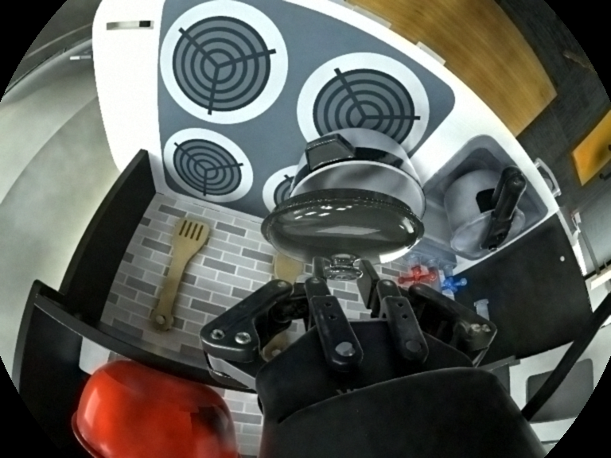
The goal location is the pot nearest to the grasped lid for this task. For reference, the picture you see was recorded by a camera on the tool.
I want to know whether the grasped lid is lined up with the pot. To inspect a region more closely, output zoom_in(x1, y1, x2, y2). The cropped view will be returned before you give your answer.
zoom_in(180, 30, 490, 340)
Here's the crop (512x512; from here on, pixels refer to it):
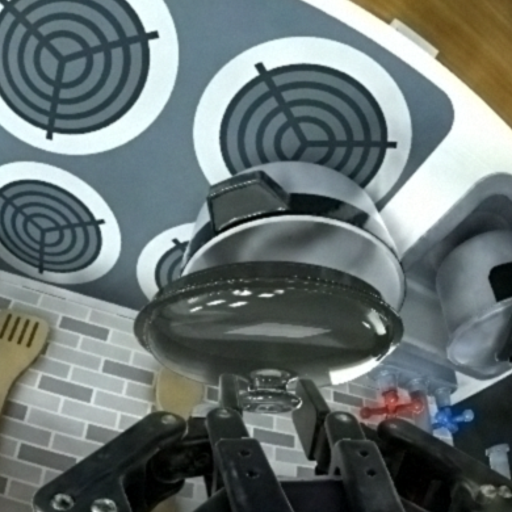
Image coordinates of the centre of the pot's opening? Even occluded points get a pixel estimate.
[292, 306]
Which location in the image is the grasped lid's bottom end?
[268, 325]
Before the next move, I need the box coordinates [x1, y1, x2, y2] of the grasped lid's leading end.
[147, 259, 388, 361]
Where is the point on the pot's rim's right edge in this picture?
[398, 305]
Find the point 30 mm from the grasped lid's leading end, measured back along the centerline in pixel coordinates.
[267, 388]
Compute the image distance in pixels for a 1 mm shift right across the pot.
1.8
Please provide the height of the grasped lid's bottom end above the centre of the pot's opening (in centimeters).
2.34 cm
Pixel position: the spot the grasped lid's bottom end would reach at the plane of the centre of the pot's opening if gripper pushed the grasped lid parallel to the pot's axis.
[268, 287]
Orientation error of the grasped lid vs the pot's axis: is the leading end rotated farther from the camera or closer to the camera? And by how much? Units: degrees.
closer, 12°
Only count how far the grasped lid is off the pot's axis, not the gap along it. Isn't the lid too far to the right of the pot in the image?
No
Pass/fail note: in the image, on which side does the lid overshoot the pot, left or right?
Left
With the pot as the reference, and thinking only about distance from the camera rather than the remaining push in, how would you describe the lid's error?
Closer to the camera than the target
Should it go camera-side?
No.
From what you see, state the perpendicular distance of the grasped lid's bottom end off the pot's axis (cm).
2.07 cm
